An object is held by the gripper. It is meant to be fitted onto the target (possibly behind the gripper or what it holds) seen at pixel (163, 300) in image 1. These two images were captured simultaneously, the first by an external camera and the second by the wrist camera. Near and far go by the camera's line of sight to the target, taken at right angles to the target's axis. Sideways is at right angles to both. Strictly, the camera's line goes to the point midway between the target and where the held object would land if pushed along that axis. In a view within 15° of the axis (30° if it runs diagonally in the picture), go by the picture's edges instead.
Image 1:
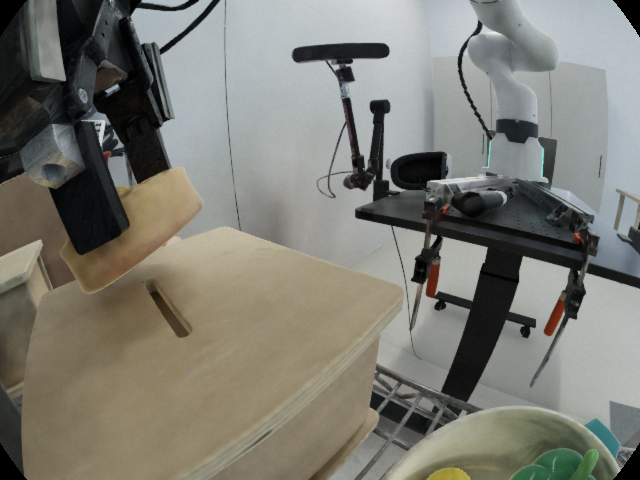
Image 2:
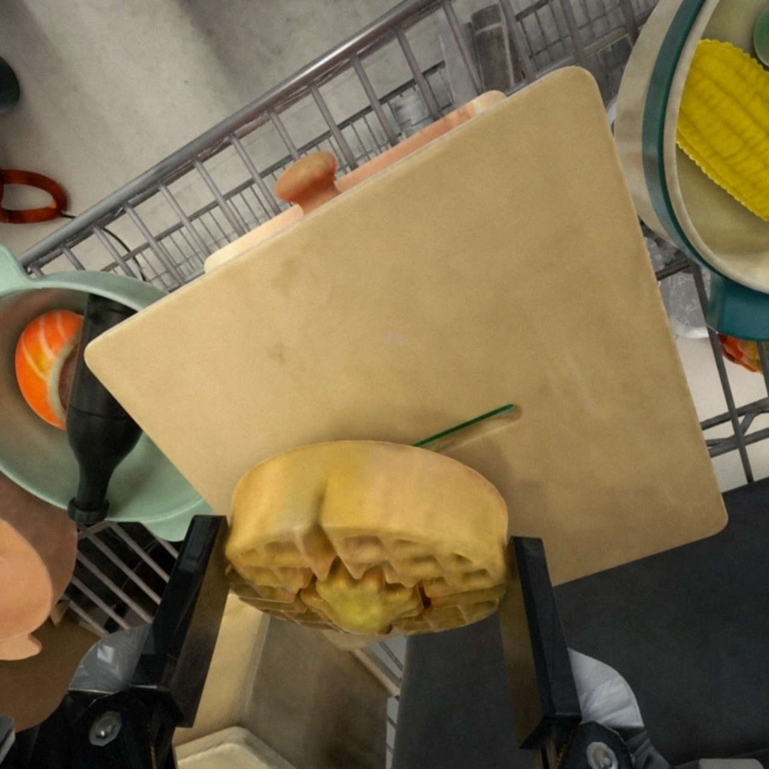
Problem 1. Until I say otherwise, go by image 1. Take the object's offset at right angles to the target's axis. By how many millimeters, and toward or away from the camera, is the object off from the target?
18.1 mm away from the camera.
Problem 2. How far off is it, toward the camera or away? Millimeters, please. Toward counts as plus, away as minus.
-18.1 mm
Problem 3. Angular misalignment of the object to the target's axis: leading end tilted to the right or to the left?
right
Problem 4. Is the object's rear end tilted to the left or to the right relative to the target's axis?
left
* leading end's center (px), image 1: (143, 246)
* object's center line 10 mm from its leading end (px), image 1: (132, 228)
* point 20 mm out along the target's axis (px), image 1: (149, 259)
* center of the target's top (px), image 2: (427, 447)
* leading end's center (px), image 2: (369, 512)
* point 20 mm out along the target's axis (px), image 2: (430, 490)
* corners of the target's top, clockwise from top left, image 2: (69, 351), (590, 49), (733, 530), (341, 658)
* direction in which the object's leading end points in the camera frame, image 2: [0.05, -0.74, 0.66]
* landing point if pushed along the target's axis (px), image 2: (373, 467)
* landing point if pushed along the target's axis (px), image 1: (155, 284)
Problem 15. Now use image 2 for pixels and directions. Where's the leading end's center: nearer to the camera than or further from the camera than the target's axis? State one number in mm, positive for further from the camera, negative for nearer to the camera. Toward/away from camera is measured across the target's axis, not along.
7.4
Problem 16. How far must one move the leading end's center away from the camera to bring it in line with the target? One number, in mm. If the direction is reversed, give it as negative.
-7.4
